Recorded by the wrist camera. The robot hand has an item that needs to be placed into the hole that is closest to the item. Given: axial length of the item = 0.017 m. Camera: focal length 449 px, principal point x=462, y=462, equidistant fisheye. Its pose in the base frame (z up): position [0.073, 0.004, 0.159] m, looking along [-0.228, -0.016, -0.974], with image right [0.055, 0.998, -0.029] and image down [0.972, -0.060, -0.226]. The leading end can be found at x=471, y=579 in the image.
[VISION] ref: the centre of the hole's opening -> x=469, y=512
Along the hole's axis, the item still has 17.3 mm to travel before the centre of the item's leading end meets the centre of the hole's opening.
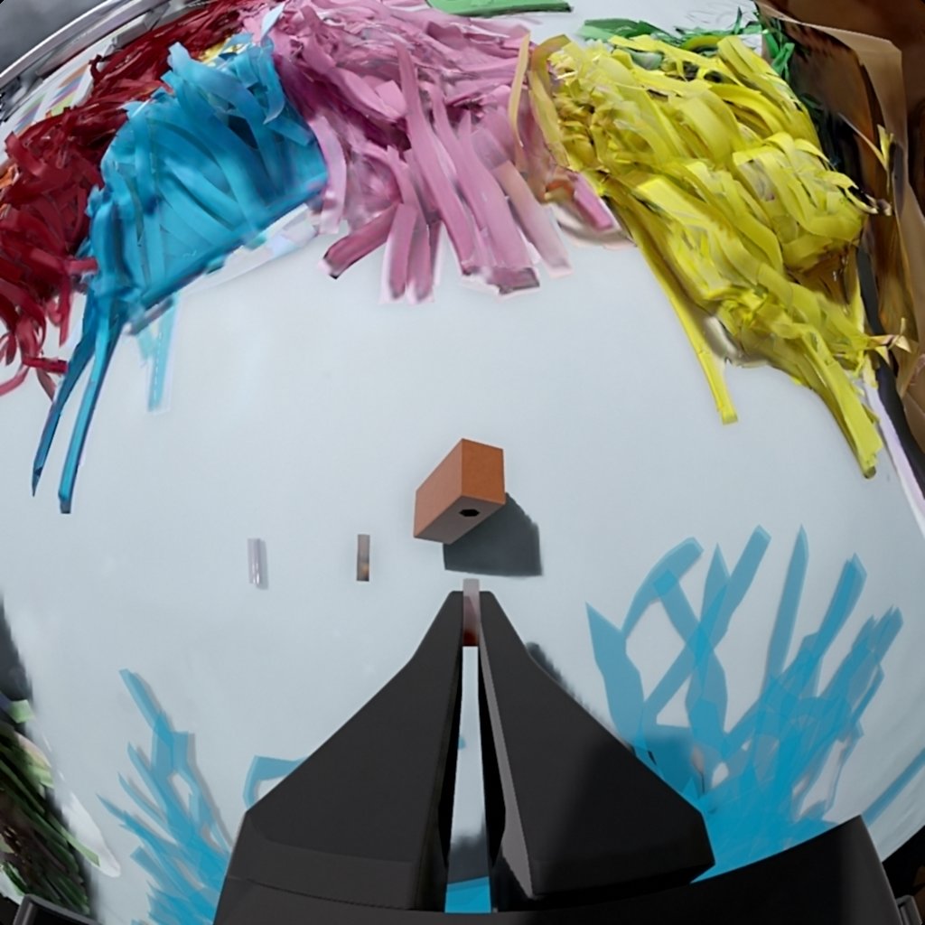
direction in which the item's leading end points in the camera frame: [0.01, -0.92, 0.40]
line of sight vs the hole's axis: 66.7°
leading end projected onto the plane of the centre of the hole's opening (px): x=471, y=516
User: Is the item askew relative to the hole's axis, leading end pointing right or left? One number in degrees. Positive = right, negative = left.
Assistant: 0.0
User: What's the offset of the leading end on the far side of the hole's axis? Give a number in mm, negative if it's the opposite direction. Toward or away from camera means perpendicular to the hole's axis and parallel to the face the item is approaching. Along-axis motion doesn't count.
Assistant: 2.3
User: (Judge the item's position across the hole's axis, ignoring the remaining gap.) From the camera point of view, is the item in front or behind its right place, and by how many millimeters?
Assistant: Behind, 2.3 mm
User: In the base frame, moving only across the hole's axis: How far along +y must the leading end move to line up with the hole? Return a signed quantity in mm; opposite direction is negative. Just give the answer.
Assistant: -0.4
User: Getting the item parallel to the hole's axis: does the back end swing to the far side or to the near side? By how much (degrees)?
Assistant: 6.1° to the near side
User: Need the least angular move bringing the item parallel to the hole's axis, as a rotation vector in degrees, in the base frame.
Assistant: [0, -6, 0]
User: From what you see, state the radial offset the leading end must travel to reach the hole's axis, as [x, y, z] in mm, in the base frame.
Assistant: [-0.7, -0.4, 2.2]
